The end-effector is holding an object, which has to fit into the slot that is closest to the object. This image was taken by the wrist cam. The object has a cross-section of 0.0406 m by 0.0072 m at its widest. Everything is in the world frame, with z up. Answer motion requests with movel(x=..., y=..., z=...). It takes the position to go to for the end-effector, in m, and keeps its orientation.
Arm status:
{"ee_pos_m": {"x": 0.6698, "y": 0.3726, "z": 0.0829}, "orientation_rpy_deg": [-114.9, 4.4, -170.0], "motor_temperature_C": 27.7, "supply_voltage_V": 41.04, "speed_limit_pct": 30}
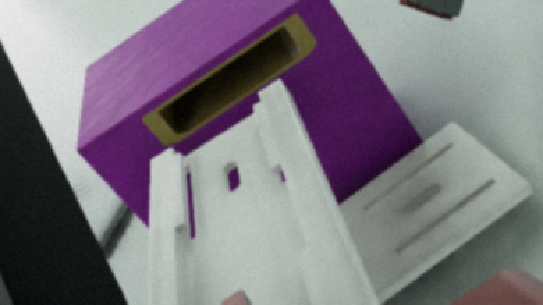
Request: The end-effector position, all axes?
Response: {"x": 0.6698, "y": 0.3726, "z": 0.0829}

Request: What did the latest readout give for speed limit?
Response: 30%

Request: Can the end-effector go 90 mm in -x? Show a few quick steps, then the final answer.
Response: Now at {"x": 0.6698, "y": 0.3726, "z": 0.0829}
Move by {"x": -0.0900, "y": 0.0000, "z": 0.0000}
x: 0.6698 - 0.0900 = 0.5798
y: 0.3726 + 0.0000 = 0.3726
z: 0.0829 + 0.0000 = 0.0829
=> movel(x=0.5798, y=0.3726, z=0.0829)
